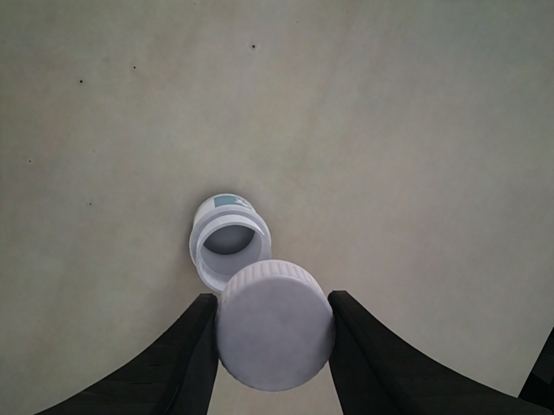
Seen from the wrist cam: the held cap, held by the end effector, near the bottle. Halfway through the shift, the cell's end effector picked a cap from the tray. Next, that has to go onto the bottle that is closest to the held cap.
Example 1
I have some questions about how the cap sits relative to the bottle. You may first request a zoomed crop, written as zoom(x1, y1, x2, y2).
zoom(150, 180, 360, 390)
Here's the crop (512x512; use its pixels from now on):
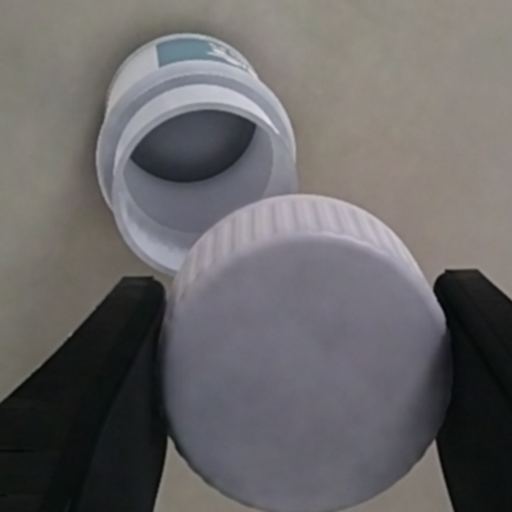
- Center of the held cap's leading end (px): [298, 320]
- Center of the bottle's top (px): [206, 192]
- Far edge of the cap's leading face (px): [335, 439]
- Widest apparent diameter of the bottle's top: 189 px
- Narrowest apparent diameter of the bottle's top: 177 px
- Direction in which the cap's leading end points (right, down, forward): [-0.07, -0.08, 0.99]
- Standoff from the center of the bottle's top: 30.1 mm
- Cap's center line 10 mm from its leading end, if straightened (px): [311, 355]
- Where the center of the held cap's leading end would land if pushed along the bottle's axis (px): [267, 244]
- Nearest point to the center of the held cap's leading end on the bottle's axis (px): [223, 258]
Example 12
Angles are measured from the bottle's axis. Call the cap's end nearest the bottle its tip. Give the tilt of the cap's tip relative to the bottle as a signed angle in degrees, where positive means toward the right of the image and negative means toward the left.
+5°
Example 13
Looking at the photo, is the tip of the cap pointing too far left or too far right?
It's pointing too far right.
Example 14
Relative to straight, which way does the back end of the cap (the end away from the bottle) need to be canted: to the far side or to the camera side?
Far side
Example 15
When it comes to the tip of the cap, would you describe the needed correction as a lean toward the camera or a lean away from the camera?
Toward
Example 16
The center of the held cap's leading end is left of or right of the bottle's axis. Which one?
Right
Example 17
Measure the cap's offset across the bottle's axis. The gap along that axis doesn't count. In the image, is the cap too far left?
No
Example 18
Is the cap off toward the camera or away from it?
away
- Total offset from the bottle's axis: 14.0 mm
